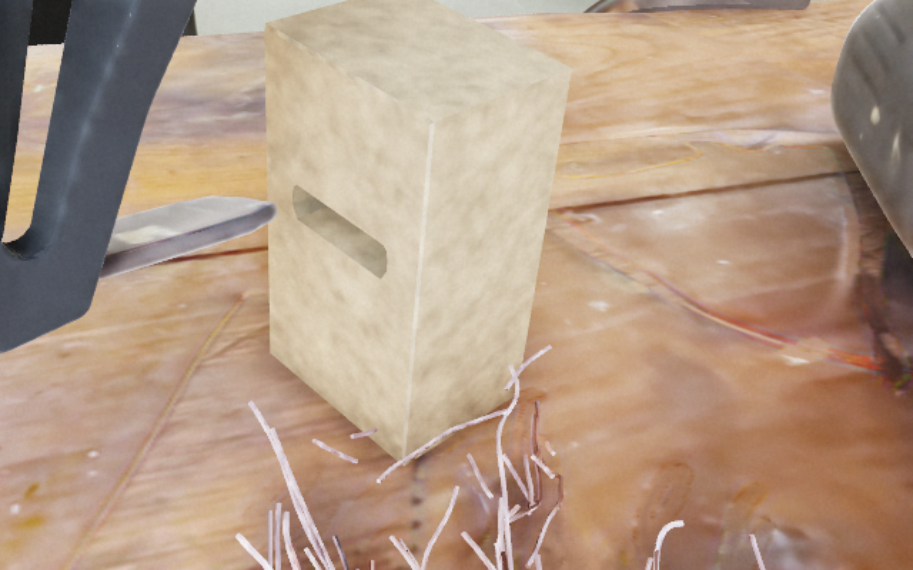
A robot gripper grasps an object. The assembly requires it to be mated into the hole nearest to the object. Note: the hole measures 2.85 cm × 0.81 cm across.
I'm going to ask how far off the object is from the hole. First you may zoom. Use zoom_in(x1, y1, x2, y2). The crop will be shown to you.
zoom_in(10, 0, 460, 450)
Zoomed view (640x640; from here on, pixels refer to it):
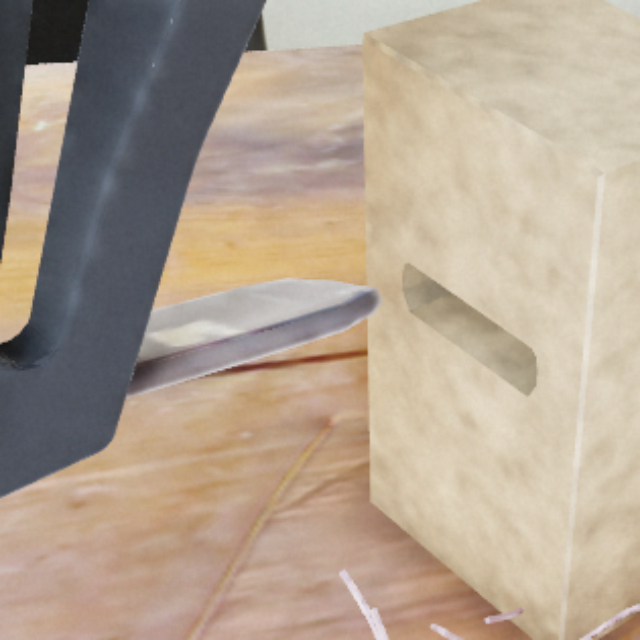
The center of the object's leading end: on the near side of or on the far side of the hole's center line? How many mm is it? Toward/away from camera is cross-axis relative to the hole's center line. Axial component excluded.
near side, 8.1 mm
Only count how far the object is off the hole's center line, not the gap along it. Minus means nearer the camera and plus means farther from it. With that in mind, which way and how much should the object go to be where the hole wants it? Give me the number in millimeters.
+8.1 mm
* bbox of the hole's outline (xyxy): [402, 263, 537, 396]
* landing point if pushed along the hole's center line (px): (468, 246)
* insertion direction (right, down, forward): [0.71, -0.37, 0.60]
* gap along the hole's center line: 18.7 mm
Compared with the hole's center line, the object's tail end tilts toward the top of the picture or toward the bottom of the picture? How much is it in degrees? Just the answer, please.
up, 4.8°
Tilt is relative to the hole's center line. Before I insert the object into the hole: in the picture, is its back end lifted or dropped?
Lifted
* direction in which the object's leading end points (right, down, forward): [0.70, -0.28, 0.66]
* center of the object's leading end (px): (349, 292)
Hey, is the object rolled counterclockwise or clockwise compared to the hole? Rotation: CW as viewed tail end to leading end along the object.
counterclockwise
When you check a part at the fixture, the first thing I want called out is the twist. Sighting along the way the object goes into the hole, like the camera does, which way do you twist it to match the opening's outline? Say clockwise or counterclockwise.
clockwise
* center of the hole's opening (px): (467, 328)
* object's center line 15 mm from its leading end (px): (244, 322)
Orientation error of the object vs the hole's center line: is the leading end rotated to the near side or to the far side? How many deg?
far side, 4.0°
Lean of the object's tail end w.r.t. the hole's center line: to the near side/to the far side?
near side
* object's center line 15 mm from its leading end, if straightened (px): (244, 334)
